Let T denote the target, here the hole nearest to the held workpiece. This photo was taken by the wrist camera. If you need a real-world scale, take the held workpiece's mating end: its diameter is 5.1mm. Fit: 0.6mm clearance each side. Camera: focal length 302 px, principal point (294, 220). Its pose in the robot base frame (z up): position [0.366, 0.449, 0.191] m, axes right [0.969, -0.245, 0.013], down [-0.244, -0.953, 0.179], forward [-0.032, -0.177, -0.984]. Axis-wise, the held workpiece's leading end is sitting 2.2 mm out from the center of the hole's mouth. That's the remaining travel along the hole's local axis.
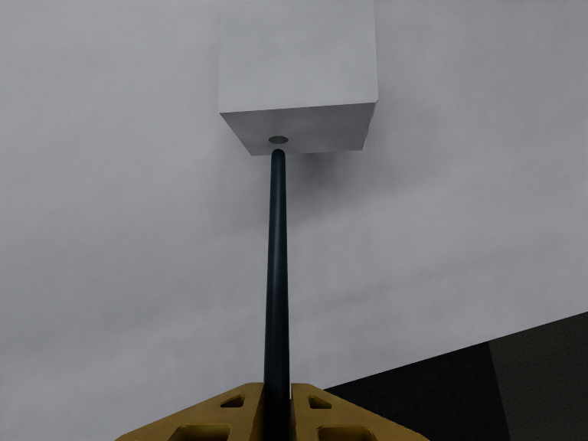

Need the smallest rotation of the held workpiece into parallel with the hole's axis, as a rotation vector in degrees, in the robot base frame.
[2, -1, 0]
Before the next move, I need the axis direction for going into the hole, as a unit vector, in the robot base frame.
[0.23, 0.92, -0.31]
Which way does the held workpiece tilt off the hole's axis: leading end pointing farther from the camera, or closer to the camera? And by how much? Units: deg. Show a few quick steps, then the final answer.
If it were straight, the held workpiece would be seen about 69° from end-on
It's seen about 67° from end-on
Its back end leans 69 - 67 = 2° closer to the camera, so its leading end points farther from the camera
=> Farther, 2°
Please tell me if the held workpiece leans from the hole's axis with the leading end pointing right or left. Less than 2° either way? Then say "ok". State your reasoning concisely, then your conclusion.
Leading end at (278, 149)
50 mm back along its center line: (277, 312)
If it were straight, that would be at (278, 311)
The difference has a component of 1.0 px left
At about 3.42 px/mm, that's 1.0 / 3.42 = 0.3 mm
Its back end leans asin(0.3 / 50) = 0° that way
=> ok
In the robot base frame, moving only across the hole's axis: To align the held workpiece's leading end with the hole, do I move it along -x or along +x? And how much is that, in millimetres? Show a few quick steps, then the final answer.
Move right ≈ 0.0 mm, along [0.97, -0.25, -0.04]
Move farther from the camera ≈ -2.5 mm, along [-0.11, -0.29, -0.95]
x: 0.0 × 0.97 + -2.5 × -0.11 = 0.3 mm
=> +x, 0.3 mm
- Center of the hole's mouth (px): (278, 140)
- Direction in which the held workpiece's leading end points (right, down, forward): [0.00, -0.98, 0.18]
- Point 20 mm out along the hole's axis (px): (278, 203)
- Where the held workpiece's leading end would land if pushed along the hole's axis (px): (278, 143)
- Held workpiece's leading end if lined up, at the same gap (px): (278, 146)
